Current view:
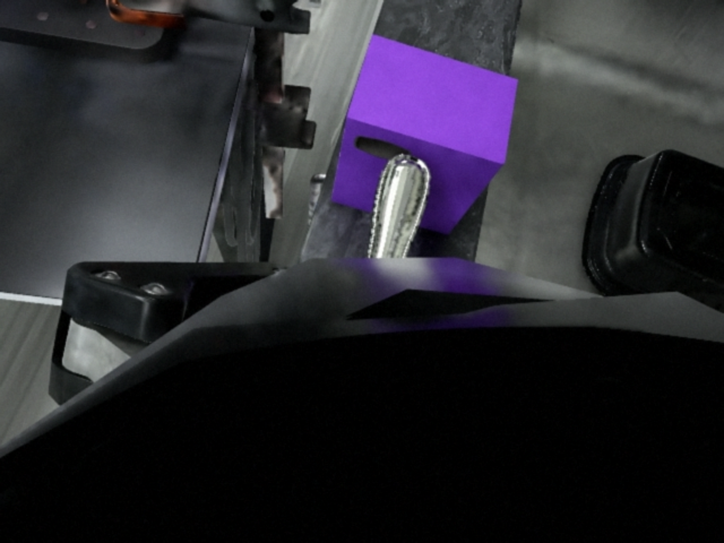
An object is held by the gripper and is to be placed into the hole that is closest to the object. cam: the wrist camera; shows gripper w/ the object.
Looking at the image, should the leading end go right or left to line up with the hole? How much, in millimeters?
Left, 12 mm
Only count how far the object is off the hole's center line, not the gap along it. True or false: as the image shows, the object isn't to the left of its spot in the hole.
True
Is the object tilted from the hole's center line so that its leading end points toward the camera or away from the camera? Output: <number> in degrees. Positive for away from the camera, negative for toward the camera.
-8
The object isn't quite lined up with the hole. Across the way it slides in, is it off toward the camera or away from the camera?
toward
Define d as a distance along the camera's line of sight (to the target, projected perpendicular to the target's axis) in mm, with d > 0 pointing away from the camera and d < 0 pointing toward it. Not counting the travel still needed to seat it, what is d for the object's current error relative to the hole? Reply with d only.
-2
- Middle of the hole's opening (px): (382, 149)
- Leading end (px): (411, 157)
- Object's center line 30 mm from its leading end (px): (393, 226)
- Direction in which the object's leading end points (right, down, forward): [0.25, -0.94, 0.23]
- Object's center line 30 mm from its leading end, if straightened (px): (395, 222)
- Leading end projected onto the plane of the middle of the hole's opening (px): (411, 154)
